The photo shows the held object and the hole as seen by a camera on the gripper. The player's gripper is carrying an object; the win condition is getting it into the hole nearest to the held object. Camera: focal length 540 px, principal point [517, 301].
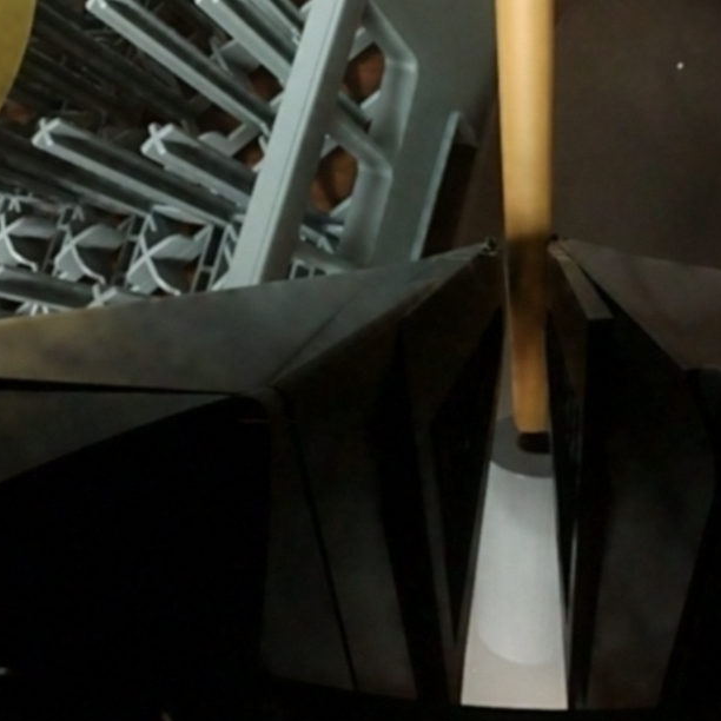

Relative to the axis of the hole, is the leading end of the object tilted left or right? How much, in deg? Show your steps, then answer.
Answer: Leading end at [531, 422]
50 mm back along its center line: [528, 195]
If it were straight, that would be at [545, 179]
The difference has a component of 14.5 px left
At about 5.84 px/mm, that's 14.5 / 5.84 = 2.5 mm
Its rear end leans asin(2.5 / 50) = 3° that way, so its leading end points right
=> Right, 3°

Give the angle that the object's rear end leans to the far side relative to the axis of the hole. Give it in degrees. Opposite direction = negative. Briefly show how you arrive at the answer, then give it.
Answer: If it were straight, the object would be seen about 60° from end-on
It's seen about 45° from end-on
Its rear end leans 60 - 45 = 15° to the near side, so its leading end points to the far side
=> -15

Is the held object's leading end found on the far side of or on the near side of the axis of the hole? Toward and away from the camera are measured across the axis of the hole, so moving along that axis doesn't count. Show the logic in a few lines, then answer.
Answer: Leading end at [531, 422], hole at [538, 442]
Gap along the axis ≈ 10.2 mm
Pushed straight in, it lands at [529, 464]
Its miss has a component of 22.9 px to the near side
Scale that way ≈ 2.53 px/mm
Offset = 22.9 / 2.53 = 9.1 mm
=> Near side

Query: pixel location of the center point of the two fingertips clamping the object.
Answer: [530, 278]

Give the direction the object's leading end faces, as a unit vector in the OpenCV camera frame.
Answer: [0.02, 0.85, 0.53]

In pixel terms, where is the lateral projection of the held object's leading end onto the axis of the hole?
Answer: [541, 402]

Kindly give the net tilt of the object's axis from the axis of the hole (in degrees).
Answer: 15°
